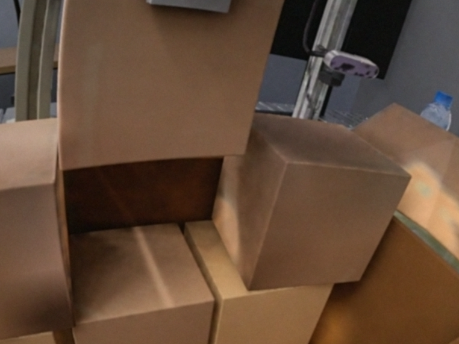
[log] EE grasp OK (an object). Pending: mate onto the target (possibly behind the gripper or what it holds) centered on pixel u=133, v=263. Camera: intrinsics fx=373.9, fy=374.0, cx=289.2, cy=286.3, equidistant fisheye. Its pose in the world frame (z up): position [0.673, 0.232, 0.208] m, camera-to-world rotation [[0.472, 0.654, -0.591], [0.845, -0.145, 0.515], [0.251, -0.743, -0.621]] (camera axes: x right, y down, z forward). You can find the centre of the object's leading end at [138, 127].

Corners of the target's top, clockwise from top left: [67, 233], [177, 221], [216, 299], [75, 324]
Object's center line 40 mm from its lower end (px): [152, 8]
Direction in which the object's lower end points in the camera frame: [-0.25, 0.73, 0.64]
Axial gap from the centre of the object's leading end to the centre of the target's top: 58.5 mm
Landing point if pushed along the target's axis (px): [133, 264]
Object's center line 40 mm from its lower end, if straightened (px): [154, 8]
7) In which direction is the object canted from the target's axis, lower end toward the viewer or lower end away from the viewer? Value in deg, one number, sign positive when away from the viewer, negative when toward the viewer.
1
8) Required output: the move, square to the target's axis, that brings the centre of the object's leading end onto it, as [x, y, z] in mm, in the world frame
[0.0, 0.2, 0.0]
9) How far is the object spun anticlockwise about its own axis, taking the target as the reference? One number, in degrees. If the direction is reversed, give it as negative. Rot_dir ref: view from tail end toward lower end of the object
3
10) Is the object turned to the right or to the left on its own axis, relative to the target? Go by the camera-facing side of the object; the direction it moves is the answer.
Right
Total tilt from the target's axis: 1°
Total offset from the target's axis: 0.2 mm
